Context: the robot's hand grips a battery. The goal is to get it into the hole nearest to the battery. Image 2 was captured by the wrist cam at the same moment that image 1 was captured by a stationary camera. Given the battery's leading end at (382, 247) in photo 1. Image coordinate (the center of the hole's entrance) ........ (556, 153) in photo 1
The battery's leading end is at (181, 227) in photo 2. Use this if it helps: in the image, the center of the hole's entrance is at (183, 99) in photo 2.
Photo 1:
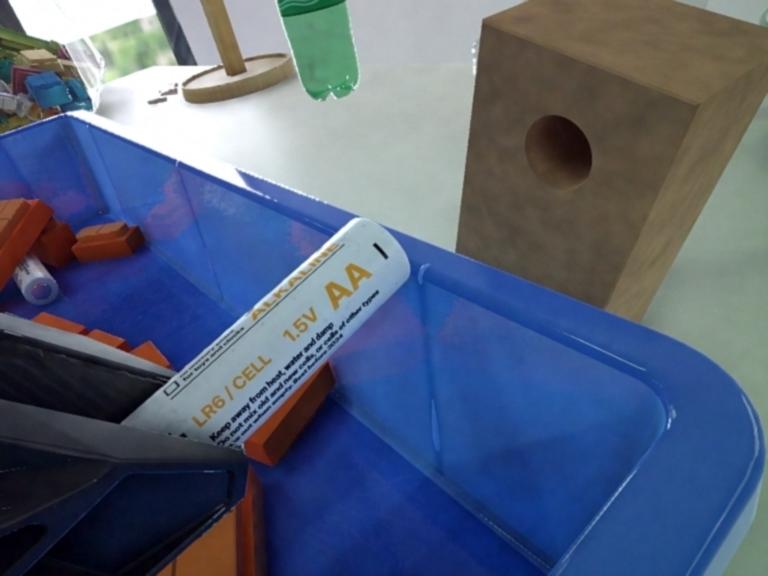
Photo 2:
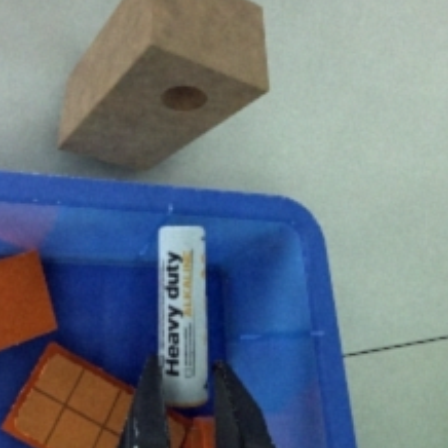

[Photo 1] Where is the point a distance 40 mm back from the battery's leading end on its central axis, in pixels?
(201, 417)
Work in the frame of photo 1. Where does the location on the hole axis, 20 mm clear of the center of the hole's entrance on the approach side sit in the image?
(495, 192)
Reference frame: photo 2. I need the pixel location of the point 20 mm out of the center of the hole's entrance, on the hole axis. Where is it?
(183, 148)
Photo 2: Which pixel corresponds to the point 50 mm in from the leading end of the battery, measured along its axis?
(183, 404)
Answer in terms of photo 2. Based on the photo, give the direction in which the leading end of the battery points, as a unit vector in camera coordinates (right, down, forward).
[0.00, -0.97, 0.24]
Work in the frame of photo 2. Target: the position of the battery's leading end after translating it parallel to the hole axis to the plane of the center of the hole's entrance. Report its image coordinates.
(183, 95)
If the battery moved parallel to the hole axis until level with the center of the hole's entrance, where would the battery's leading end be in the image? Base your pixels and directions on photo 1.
(553, 144)
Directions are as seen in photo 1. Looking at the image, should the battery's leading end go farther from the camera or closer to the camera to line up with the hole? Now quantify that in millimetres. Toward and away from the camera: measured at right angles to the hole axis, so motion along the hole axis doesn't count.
Farther, 0.5 mm
